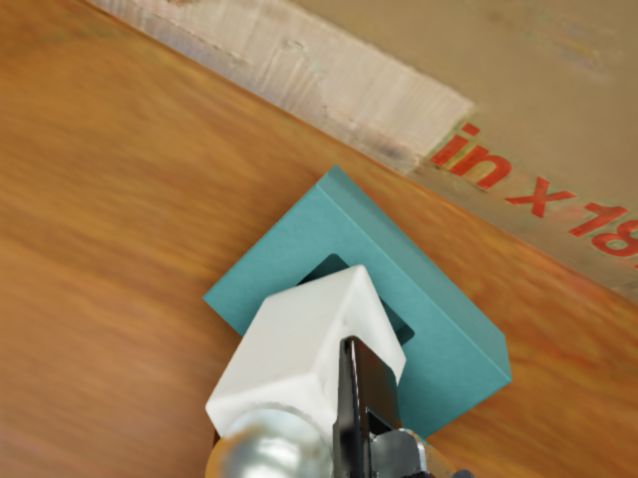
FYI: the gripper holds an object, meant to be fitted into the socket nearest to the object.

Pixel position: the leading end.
(335, 328)
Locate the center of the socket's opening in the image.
(334, 327)
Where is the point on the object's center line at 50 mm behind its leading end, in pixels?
(291, 425)
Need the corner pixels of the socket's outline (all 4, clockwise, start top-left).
(257, 320), (333, 251), (417, 334), (335, 396)
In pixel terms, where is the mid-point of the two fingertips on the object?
(306, 379)
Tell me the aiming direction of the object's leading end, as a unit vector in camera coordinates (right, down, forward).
[0.23, -0.31, 0.92]
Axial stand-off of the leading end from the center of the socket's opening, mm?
0.6 mm
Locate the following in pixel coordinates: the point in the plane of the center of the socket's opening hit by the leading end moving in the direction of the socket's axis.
(335, 327)
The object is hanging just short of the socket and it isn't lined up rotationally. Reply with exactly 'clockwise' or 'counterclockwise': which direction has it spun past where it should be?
clockwise
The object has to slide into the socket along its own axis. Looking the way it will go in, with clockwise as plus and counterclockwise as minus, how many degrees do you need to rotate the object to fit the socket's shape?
-21.3°
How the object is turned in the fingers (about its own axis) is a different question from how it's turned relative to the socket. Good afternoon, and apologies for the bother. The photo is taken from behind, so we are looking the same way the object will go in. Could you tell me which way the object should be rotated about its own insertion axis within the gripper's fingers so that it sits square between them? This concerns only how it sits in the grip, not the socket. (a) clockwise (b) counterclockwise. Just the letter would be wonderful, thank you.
b
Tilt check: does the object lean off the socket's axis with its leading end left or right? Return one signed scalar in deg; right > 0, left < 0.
+0.7
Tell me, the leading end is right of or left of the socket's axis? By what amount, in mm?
Right, 0.2 mm
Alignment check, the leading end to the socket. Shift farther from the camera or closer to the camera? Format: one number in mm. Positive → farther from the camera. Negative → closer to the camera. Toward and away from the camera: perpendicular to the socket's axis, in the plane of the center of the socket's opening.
+0.1
